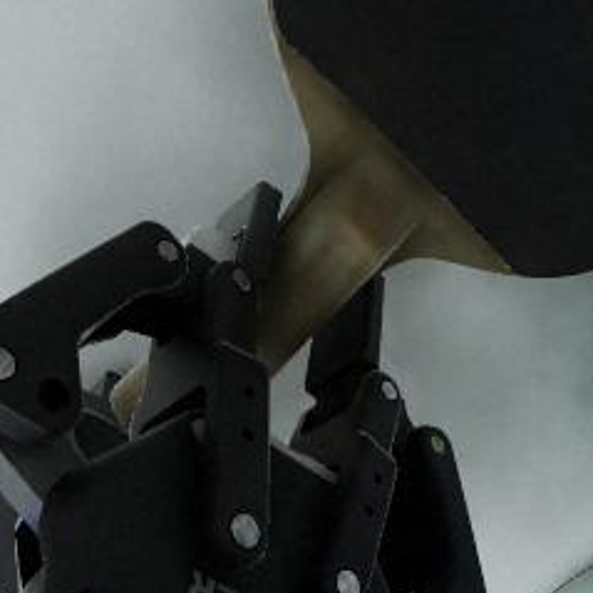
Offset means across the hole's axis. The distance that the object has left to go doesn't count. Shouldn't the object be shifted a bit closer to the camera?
Yes
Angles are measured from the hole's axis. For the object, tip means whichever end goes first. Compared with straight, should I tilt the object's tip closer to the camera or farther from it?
Closer to the camera.
